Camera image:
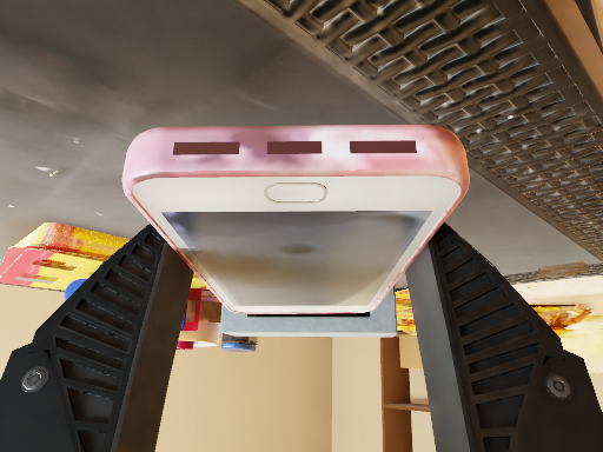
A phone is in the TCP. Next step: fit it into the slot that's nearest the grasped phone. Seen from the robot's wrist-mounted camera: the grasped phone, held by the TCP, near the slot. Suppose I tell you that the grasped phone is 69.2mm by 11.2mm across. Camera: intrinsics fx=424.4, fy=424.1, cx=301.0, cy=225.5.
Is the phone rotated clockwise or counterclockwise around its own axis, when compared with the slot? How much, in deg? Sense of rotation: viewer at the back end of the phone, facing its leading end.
Counterclockwise, 1°

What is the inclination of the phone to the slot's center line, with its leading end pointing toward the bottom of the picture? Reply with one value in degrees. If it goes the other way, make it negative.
+3

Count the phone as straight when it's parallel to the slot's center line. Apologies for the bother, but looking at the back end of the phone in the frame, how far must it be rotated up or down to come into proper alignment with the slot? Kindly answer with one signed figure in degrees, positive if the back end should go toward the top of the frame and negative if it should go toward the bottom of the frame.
-3°

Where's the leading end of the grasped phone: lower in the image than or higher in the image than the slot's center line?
Lower

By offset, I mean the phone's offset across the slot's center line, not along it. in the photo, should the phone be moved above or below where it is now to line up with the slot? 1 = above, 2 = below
1

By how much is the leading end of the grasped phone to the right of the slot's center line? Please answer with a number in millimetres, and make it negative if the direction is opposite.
+1

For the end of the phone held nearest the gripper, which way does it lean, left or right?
right

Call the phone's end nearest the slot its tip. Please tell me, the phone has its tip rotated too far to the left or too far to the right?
Too far to the left.

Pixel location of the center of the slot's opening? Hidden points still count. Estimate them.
[308, 305]

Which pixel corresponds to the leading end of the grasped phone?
[301, 303]

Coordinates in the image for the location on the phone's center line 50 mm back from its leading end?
[300, 276]

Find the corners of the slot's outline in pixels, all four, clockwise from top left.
[247, 293], [371, 293], [371, 317], [246, 317]

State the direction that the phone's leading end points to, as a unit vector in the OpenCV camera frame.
[0.01, 0.37, 0.93]

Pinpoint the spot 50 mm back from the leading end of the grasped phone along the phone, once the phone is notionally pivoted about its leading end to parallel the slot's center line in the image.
[285, 283]

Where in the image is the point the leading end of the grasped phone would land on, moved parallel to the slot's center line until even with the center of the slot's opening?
[309, 312]
